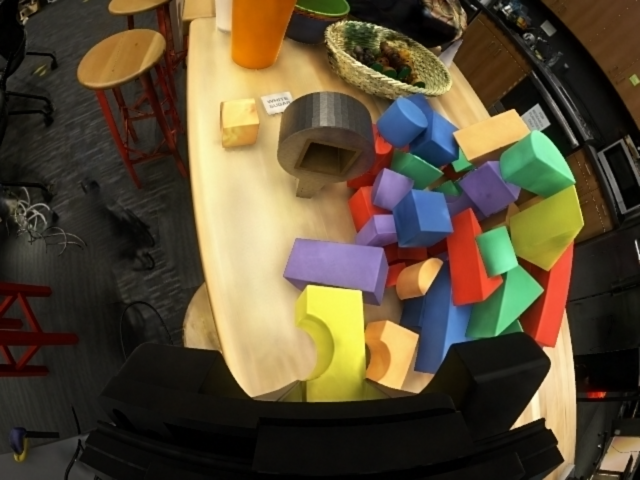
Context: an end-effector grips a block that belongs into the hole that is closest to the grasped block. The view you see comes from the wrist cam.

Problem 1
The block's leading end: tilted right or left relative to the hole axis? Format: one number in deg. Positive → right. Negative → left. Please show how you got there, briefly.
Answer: Leading end at (326, 296)
50 mm back along its center line: (327, 370)
If it were straight, that would be at (326, 370)
The difference has a component of 0.9 px right
At about 1.57 px/mm, that's 0.9 / 1.57 = 0.6 mm
Its rear end leans asin(0.6 / 50) = 1° that way, so its leading end points left
Answer: -1
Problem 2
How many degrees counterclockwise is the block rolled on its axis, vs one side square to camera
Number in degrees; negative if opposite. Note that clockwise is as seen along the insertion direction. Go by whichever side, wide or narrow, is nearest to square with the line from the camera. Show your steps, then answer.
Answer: Across its leading end, its midline runs from (300, 293) to (351, 298)
Square to the camera, that would run from (299, 296) to (353, 295)
So it's rolled about 19° clockwise
Answer: -19
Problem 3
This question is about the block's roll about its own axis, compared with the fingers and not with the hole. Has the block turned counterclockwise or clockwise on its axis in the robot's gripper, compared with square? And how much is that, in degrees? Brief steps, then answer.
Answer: Across its leading end, its midline runs from (300, 293) to (351, 298)
Square in the fingers, that would run from (299, 296) to (353, 295)
So it's rolled about 19° clockwise
Answer: 19° clockwise
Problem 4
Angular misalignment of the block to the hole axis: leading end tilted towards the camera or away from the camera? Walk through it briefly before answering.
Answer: If it were straight, the block would be seen about 83° from end-on
It's seen about 70° from end-on
Its rear end leans 83 - 70 = 13° towards the camera, so its leading end points away from the camera
Answer: away
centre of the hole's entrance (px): (326, 159)
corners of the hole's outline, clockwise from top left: (311, 141), (356, 151), (339, 174), (298, 167)
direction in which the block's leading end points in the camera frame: [0.00, -0.85, 0.53]
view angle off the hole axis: 55°
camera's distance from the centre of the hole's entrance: 22.9 cm
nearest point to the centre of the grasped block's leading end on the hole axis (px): (327, 296)
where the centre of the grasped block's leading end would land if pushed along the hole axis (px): (325, 159)
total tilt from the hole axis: 14°
